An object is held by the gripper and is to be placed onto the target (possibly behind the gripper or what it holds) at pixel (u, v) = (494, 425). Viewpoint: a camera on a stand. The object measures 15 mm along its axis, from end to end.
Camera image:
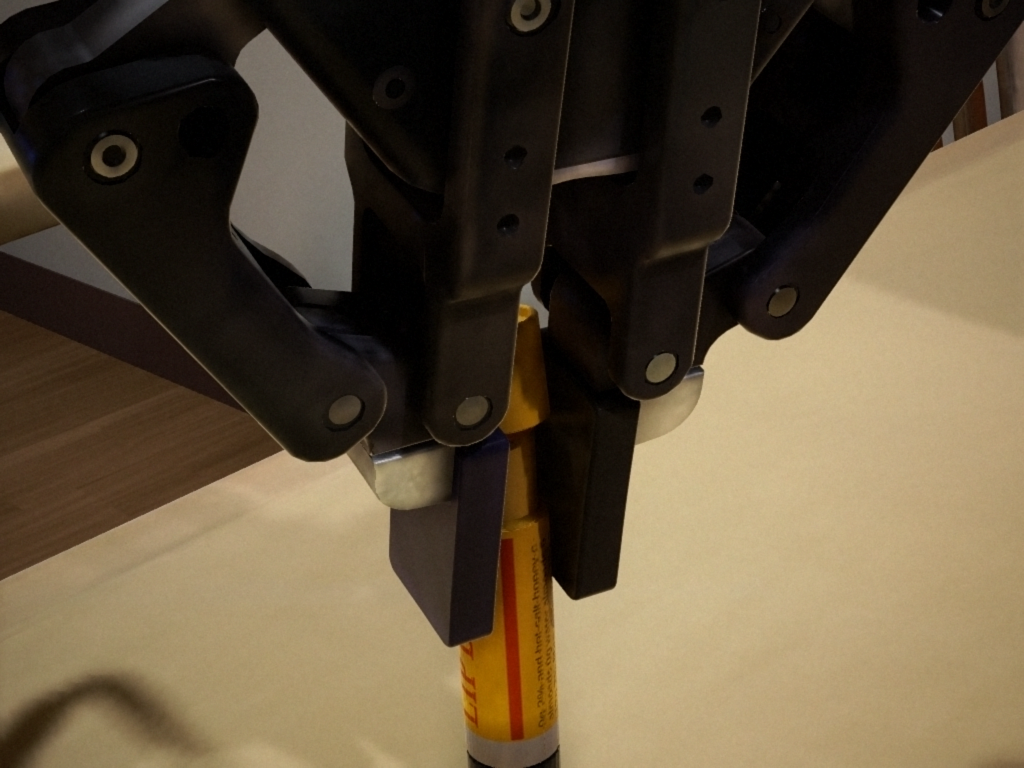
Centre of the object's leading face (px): [497, 420]
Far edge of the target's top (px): [493, 409]
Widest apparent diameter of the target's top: 79 px
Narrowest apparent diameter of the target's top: 34 px
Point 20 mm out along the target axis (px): [486, 297]
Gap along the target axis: 2 mm
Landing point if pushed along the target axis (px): [498, 435]

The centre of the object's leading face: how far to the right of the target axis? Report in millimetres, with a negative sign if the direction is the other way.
+1

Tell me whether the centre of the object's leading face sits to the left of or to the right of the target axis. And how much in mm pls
Right, 1 mm

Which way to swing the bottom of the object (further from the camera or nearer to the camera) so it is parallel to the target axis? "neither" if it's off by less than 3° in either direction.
Further

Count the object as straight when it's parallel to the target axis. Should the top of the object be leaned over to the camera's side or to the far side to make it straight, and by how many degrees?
To the camera's side, 8 degrees.

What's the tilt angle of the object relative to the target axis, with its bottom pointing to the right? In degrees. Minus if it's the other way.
+4

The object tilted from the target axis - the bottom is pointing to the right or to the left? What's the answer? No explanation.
Right

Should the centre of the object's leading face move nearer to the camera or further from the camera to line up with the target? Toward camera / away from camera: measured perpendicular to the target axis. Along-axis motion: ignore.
Further

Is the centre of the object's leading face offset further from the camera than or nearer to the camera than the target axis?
Nearer
